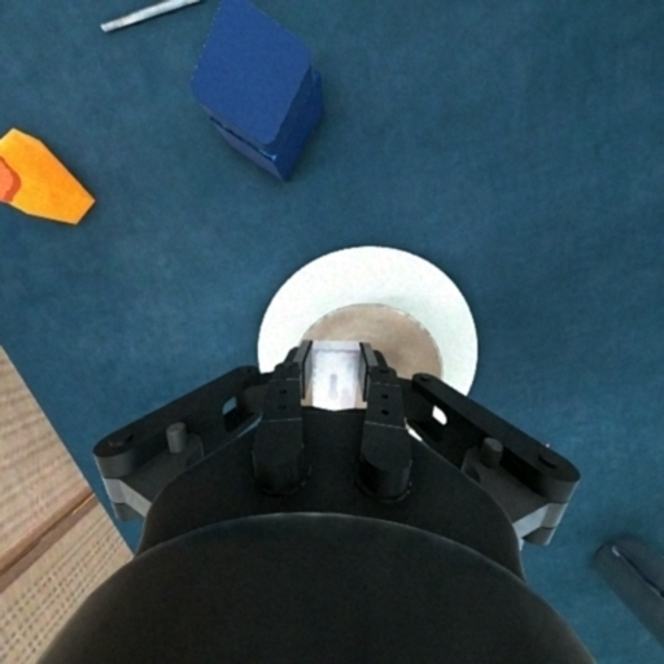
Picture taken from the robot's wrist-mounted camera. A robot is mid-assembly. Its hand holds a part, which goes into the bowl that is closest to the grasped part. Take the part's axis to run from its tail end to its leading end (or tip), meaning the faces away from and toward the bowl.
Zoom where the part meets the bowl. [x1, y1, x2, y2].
[130, 160, 500, 530]
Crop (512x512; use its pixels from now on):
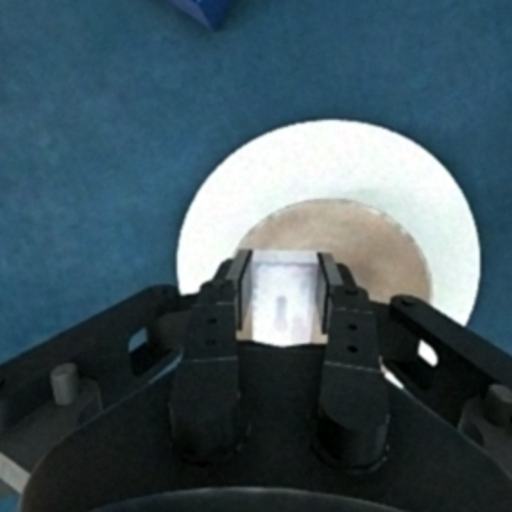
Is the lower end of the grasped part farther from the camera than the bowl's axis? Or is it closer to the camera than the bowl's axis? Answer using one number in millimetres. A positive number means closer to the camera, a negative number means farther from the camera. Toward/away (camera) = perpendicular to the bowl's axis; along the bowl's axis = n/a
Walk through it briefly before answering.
Leading end at x=283, y=296, bowl at x=325, y=304
Gap along the axis ≈ 11.6 mm
Pushed straight in, it lands at x=283, y=288
Its miss has a component of 18.8 px closer to the camera
Scale that way ≈ 1.65 px/mm
Offset = 18.8 / 1.65 = 11.4 mm
Final answer: 11.4
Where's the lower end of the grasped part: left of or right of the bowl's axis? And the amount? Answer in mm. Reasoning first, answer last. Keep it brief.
Leading end at x=283, y=296, bowl at x=325, y=304
Gap along the axis ≈ 11.6 mm
Pushed straight in, it lands at x=283, y=288
Its miss has a component of 40.5 px left
Scale that way ≈ 1.77 px/mm
Offset = 40.5 / 1.77 = 22.9 mm
Final answer: 22.9 mm left
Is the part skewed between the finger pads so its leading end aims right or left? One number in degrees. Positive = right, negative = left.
0
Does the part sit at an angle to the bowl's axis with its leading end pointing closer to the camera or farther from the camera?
Closer
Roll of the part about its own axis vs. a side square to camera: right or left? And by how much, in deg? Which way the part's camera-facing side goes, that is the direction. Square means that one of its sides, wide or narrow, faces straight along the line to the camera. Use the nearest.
0°
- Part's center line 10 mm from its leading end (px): x=282, y=309
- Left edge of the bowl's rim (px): x=225, y=311
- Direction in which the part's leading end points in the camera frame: [0.04, -0.46, 0.89]
